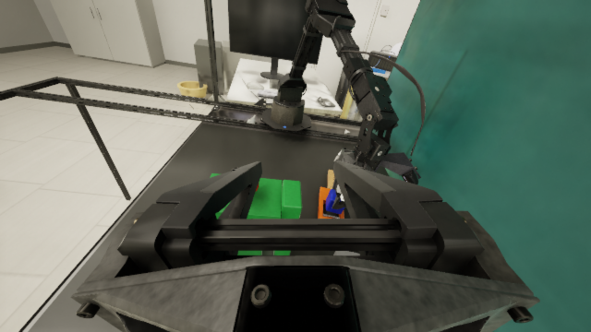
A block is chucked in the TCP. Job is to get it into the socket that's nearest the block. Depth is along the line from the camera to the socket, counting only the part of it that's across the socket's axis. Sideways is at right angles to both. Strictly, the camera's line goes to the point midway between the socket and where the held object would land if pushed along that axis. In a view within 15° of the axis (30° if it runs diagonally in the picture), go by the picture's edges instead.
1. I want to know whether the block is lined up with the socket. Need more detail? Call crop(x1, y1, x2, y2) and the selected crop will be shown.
crop(290, 160, 390, 260)
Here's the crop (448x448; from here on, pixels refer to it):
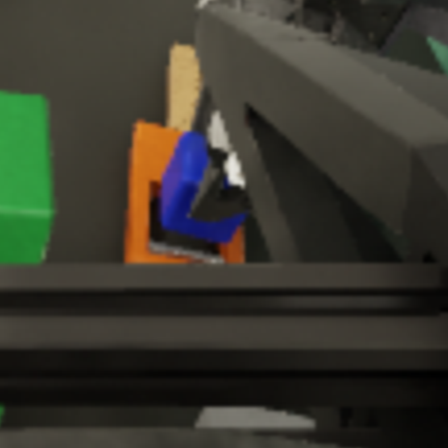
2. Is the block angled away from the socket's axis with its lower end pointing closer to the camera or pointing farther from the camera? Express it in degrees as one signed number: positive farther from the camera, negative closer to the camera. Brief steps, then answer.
If it were straight, the block would be seen about 45° from end-on
It's seen about 48° from end-on
Its tail end leans 48 - 45 = 3° farther from the camera, so its lower end points closer to the camera
So: -3
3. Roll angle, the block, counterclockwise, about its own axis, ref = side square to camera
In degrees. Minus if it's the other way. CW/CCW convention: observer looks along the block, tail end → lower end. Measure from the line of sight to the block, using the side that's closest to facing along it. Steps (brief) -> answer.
Across its lower end, its midline runs from (160, 203) to (226, 221)
Square to the camera, that would run from (162, 196) to (224, 228)
So it's rolled about 19° counterclockwise
So: 19
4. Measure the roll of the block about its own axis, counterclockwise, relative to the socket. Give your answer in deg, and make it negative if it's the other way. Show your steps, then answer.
Across its lower end, its midline runs from (160, 203) to (226, 221)
Matched to the socket, that would run from (160, 203) to (226, 220)
So it's rolled about 0°
So: 0
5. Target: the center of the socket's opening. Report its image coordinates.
(187, 222)
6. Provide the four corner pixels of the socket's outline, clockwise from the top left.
(150, 178), (224, 194), (228, 269), (147, 252)
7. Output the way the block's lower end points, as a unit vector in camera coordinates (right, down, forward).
[-0.23, 0.79, 0.58]
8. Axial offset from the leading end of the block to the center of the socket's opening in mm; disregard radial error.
Can't tell exactly at this size: about 0 to 46 mm. A closer look would help.
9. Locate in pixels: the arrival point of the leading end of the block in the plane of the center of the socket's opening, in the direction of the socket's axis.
(188, 225)
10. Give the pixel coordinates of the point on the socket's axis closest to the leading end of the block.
(193, 209)
